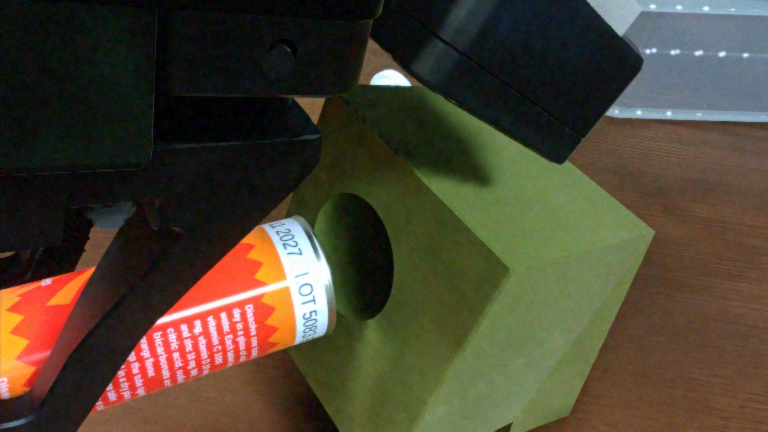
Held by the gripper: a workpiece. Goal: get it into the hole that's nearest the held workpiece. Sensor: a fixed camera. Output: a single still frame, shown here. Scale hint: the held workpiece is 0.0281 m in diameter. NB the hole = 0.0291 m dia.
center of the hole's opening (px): (350, 257)
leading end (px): (311, 274)
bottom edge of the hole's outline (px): (363, 321)
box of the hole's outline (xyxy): [312, 192, 393, 321]
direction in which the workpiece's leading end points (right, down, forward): [0.88, -0.24, 0.40]
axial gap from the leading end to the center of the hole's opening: 5.7 mm
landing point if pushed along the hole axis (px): (331, 270)
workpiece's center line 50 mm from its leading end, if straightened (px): (79, 322)
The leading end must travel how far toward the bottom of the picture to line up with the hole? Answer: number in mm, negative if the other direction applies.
-2.2
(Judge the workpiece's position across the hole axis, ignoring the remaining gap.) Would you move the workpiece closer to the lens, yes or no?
Yes
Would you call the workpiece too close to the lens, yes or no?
No
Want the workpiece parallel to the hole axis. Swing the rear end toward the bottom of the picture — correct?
no
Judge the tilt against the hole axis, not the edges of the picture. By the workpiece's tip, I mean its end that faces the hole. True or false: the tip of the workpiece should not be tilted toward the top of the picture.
True
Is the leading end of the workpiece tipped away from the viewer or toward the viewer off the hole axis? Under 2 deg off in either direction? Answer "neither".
toward
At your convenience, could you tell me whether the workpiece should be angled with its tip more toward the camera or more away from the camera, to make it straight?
Away
